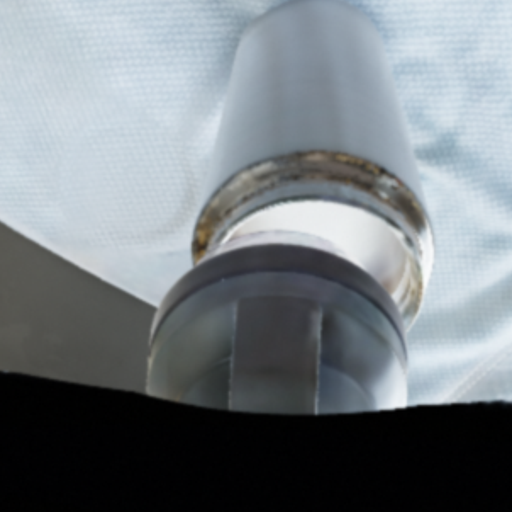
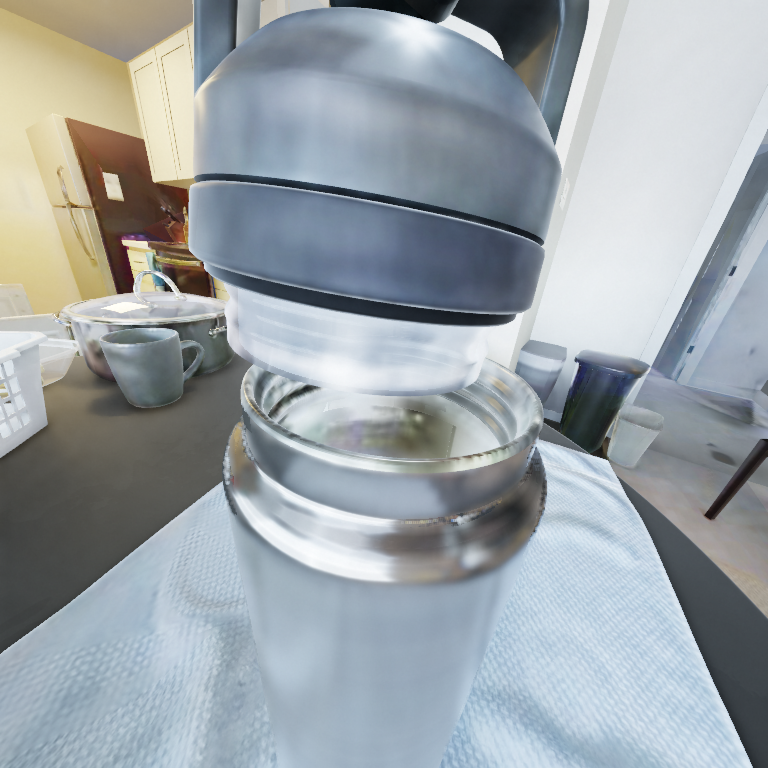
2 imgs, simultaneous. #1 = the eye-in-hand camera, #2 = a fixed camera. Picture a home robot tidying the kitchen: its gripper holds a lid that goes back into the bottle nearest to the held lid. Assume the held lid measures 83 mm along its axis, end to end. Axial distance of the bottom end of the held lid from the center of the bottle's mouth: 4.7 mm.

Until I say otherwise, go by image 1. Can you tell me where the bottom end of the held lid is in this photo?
(280, 319)
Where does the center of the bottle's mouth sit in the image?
(313, 294)
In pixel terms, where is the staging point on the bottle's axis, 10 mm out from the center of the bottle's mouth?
(313, 313)
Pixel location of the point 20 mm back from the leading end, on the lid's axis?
(278, 357)
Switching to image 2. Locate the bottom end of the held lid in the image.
(360, 342)
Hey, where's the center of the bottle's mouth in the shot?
(392, 371)
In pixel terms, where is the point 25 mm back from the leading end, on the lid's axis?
(373, 247)
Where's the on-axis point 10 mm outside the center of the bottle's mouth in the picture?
(396, 335)
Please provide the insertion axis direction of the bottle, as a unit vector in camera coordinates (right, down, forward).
[-0.08, 0.91, 0.42]
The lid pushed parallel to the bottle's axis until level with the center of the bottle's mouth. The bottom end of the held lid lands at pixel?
(359, 357)
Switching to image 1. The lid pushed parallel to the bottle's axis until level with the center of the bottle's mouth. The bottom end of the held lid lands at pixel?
(280, 310)
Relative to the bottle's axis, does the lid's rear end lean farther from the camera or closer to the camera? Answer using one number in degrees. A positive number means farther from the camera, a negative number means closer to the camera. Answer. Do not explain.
-5
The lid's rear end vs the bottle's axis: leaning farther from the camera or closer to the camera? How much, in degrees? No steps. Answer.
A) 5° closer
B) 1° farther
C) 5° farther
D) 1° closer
A
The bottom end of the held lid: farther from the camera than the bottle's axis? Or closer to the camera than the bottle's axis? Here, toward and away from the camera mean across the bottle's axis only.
farther
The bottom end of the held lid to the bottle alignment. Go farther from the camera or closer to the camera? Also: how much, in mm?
7.2 mm closer
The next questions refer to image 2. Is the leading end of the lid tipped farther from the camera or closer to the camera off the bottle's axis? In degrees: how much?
1° closer
